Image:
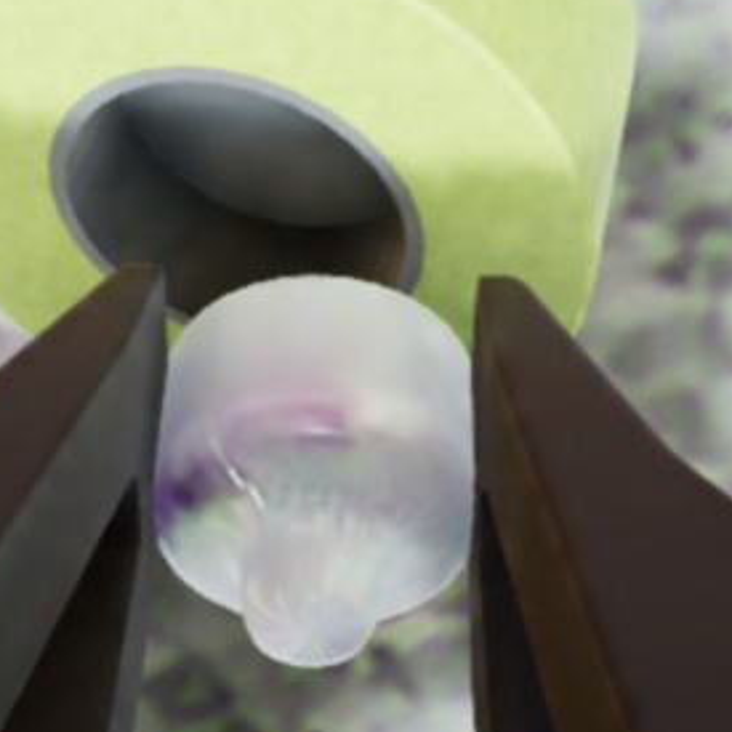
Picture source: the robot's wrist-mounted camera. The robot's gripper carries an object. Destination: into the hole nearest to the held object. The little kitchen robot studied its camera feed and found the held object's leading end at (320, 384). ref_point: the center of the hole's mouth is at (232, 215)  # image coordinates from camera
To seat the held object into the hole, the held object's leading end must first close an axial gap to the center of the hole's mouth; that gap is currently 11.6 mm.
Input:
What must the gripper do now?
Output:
Swing the object's tail end 11° left and 7° away from the camera, pivoting on its leading end. Move the object 10.4 mm left. Then slide it straight in.
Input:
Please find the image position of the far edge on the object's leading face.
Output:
(283, 485)
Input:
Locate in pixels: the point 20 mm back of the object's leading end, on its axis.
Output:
(309, 622)
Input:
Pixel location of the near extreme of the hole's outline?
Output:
(271, 96)
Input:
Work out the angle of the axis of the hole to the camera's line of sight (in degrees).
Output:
49°
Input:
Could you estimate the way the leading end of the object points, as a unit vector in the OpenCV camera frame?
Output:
[0.04, -0.57, 0.82]
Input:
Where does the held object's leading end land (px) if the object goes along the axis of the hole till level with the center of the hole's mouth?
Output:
(358, 267)
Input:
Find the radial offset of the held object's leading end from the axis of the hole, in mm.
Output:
10.4 mm
